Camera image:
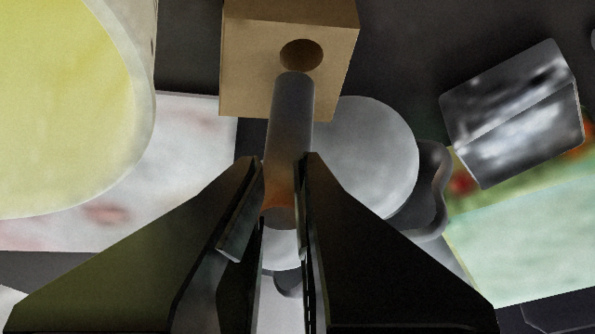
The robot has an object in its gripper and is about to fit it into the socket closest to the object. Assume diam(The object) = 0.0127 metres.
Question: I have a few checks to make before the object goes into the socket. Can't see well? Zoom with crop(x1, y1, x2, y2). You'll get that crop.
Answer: crop(200, 0, 400, 200)
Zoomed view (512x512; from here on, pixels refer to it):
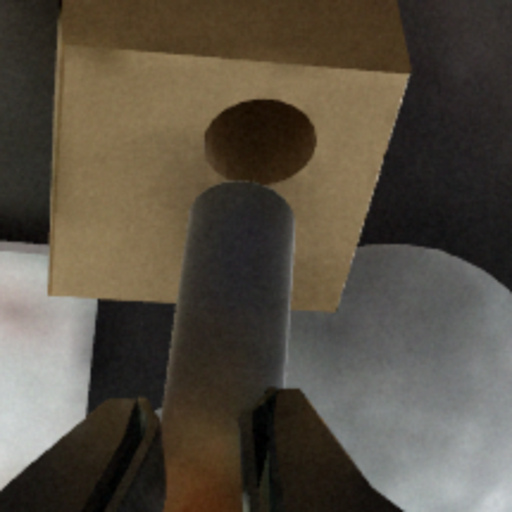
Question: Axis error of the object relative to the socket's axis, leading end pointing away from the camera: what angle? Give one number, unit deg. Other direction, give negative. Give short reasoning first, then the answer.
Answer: Leading end at (242, 217)
30 mm back along its center line: (222, 416)
If it were straight, that would be at (258, 418)
The difference has a component of 3.4 px nearer to the camera
At about 5.66 px/mm, that's 3.4 / 5.66 = 0.6 mm
Its back end leans asin(0.6 / 30) = 1° that way, so its leading end points further from the camera
Answer: 1
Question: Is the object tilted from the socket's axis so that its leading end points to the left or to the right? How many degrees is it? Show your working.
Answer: Leading end at (242, 217)
30 mm back along its center line: (222, 416)
If it were straight, that would be at (258, 418)
The difference has a component of 36.1 px to the left
At about 9.46 px/mm, that's 36.1 / 9.46 = 3.8 mm
Its back end leans asin(3.8 / 30) = 7° that way, so its leading end points to the right
Answer: Right, 7°
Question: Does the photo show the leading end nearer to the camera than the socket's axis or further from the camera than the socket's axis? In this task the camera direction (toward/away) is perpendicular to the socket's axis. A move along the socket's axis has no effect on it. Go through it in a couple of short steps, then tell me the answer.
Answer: Leading end at (242, 217), socket at (259, 143)
Gap along the axis ≈ 9.6 mm
Pushed straight in, it lands at (237, 162)
Its miss has a component of 16.9 px further from the camera
Scale that way ≈ 6.16 px/mm
Offset = 16.9 / 6.16 = 2.7 mm
Answer: Further
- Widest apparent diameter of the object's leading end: 107 px
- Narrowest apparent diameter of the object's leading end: 77 px
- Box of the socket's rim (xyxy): [202, 98, 316, 185]
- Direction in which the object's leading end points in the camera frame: [0.07, -0.80, 0.60]
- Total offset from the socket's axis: 4.0 mm
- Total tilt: 7°
